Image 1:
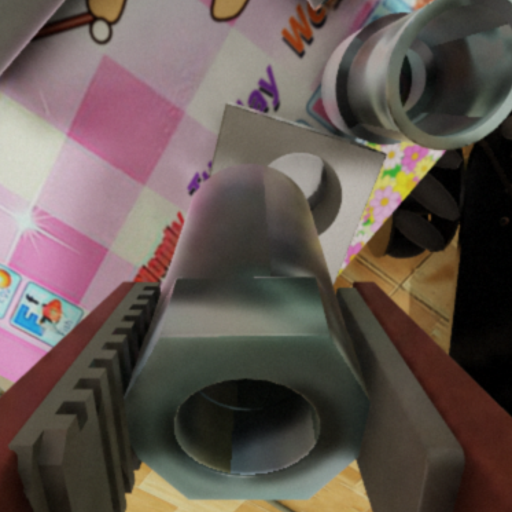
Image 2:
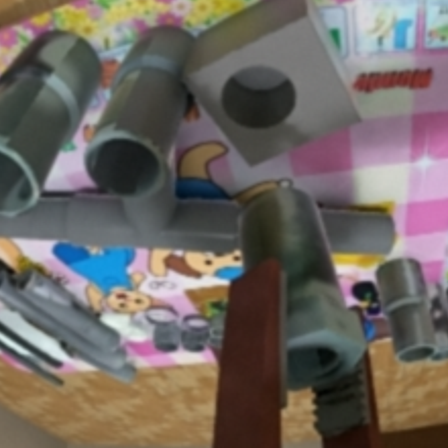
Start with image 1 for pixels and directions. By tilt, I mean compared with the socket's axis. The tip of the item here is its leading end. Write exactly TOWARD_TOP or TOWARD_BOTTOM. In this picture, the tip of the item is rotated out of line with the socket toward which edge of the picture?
TOWARD_TOP
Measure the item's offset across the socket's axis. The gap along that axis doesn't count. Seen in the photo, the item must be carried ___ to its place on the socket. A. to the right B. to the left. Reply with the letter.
A
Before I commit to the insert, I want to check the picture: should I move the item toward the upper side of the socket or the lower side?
Move it toward the lower side in the picture.
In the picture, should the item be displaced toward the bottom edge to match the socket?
Yes
